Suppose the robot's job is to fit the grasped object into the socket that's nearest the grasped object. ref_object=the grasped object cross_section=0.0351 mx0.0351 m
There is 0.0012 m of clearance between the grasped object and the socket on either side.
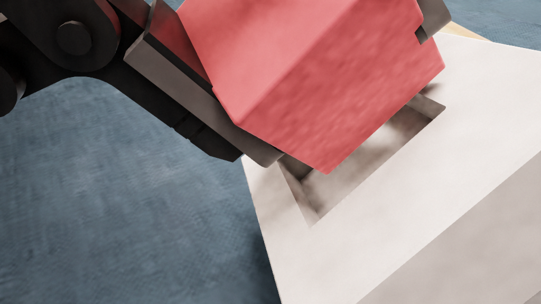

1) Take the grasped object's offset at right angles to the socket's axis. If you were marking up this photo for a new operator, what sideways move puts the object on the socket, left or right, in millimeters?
Left, 8.7 mm
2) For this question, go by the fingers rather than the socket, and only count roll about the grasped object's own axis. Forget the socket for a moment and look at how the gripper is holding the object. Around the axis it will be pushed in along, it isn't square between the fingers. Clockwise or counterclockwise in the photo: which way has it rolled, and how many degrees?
counterclockwise, 6 degrees
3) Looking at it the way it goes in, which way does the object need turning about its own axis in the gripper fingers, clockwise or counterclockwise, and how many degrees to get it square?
6° clockwise
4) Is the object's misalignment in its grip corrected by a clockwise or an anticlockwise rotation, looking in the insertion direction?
Clockwise
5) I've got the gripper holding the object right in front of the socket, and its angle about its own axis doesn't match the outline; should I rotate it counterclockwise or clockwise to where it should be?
Rotate it 4° counterclockwise.
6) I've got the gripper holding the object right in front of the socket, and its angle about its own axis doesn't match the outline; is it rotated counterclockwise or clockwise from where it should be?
It's rotated 4° clockwise from where it should be.
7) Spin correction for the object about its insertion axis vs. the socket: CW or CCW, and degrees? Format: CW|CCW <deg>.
CCW 4
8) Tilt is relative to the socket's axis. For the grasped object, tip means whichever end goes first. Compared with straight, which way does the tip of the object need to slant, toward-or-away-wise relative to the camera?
Toward the camera
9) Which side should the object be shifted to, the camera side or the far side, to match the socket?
The camera side, 5.7 mm.
